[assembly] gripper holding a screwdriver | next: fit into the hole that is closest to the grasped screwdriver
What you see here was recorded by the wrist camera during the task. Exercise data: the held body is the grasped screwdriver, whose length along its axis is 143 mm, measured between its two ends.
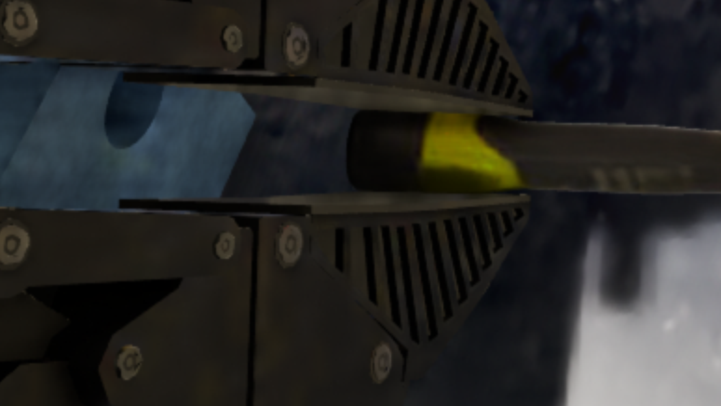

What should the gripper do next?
Tilt the screwdriver's rear end 12 deg toward the bottom of the picture, pivoting on its leading end. Then push it straight in.
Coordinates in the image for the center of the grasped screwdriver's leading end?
(358, 149)
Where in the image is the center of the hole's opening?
(135, 98)
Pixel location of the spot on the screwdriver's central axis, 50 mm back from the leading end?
(651, 161)
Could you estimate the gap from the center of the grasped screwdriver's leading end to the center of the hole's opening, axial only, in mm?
36.4 mm
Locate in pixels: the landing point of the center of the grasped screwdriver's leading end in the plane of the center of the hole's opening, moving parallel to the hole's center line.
(135, 95)
